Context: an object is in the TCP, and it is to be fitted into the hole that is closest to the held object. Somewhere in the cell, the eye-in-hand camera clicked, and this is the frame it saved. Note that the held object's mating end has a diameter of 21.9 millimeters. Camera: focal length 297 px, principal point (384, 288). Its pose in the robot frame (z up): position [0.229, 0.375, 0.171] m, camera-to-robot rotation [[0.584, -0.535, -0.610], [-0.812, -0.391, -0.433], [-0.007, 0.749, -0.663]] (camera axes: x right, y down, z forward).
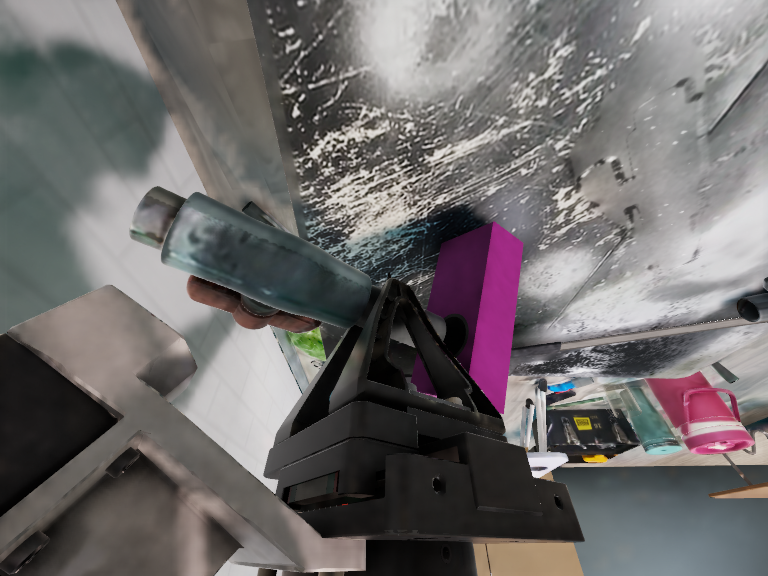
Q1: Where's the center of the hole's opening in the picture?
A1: (449, 336)
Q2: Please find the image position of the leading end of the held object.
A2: (433, 334)
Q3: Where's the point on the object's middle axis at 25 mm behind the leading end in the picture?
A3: (398, 319)
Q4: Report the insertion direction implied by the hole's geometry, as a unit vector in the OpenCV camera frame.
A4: [0.81, 0.39, 0.43]
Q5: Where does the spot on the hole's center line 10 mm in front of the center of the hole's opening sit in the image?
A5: (436, 331)
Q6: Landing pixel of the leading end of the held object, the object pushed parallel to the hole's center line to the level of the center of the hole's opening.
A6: (444, 339)
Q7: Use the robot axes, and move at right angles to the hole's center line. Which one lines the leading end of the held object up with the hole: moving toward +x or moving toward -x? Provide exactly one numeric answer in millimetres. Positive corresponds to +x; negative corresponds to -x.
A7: 3.6
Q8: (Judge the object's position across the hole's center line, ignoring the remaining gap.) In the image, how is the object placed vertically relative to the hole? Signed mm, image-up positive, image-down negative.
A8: -2.2 mm
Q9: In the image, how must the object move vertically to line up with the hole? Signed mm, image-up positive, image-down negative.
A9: +2.2 mm
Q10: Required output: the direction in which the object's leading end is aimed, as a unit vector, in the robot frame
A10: [0.01, -1.00, -0.01]
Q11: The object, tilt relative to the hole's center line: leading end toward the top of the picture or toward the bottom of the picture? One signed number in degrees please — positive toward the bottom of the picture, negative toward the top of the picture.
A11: -1
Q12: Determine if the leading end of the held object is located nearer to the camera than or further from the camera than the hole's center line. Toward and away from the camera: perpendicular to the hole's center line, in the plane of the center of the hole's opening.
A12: Further
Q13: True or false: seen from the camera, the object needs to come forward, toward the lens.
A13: True
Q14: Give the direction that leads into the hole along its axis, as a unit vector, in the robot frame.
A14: [0.00, -1.00, 0.00]
